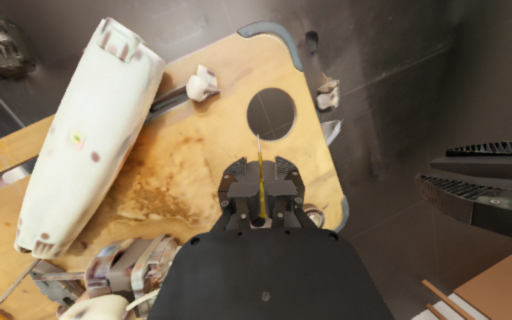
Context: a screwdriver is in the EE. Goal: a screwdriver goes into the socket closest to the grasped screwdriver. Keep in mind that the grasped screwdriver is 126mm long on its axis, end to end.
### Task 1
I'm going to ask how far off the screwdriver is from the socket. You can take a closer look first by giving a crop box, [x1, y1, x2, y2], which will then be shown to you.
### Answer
[210, 150, 310, 250]
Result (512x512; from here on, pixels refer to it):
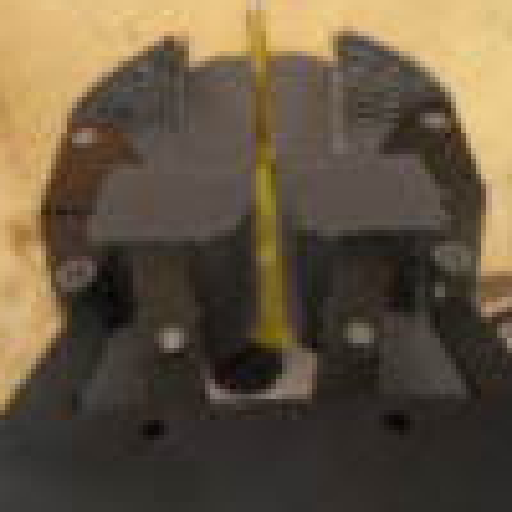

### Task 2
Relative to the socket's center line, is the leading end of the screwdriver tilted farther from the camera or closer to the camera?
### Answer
Closer

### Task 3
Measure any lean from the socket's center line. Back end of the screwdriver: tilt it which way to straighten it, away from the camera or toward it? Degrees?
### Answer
Toward the camera, 7°

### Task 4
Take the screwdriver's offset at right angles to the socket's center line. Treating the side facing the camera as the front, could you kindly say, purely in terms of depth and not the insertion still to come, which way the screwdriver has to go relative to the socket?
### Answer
Toward the front

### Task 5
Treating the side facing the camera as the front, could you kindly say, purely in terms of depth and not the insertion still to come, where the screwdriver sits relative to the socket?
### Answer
Behind it

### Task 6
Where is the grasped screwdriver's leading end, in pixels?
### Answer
(274, 326)

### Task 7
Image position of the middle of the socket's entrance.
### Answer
(245, 363)

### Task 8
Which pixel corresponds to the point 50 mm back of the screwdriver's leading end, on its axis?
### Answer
(267, 189)

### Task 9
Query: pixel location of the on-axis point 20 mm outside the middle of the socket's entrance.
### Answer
(240, 318)

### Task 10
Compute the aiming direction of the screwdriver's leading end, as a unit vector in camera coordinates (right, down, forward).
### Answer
[0.07, 0.91, 0.41]

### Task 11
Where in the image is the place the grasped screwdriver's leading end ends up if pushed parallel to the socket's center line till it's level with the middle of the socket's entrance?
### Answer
(275, 331)
